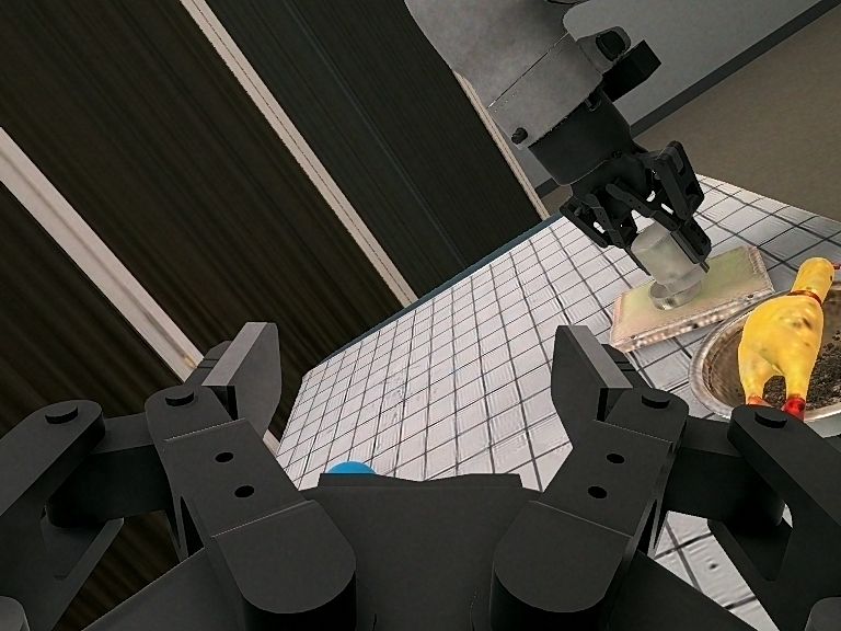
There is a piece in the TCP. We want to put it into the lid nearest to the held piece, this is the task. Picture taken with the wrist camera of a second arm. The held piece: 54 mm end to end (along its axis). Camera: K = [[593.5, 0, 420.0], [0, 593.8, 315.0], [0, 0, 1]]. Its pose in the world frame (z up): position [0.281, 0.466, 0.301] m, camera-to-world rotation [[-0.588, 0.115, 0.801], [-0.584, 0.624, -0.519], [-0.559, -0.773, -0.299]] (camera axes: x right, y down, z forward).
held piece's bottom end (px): [688, 276]
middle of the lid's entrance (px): [671, 284]
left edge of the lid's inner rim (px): [650, 294]
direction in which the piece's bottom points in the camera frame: [0.68, 0.71, 0.19]
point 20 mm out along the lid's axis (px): [662, 267]
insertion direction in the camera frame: [0.56, 0.77, 0.30]
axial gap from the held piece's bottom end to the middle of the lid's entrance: 5.2 mm
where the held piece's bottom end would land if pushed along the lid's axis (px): [690, 281]
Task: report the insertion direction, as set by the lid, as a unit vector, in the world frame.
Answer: [0.00, 0.00, -1.00]
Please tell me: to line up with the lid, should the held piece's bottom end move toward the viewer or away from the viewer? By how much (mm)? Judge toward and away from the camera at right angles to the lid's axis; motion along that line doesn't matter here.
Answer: Hard to tell from this view: somewhere between 8.0 mm away and 18.0 mm away. I'd look again from closer, or from another side.
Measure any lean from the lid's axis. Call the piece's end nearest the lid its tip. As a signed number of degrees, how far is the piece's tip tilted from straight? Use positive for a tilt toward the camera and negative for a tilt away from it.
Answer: +3°
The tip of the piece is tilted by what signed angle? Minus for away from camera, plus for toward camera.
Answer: +3°
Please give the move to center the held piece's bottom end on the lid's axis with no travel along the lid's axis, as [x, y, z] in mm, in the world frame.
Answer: [18.9, -0.6, 0.0]
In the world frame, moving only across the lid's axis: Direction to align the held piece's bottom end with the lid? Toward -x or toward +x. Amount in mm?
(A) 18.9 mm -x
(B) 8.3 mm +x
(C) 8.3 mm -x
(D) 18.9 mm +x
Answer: D
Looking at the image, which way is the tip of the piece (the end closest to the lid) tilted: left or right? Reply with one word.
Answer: right
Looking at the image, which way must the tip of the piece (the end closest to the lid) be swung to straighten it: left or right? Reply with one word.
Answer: left
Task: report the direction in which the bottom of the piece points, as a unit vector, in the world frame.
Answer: [-0.16, -0.05, -0.99]
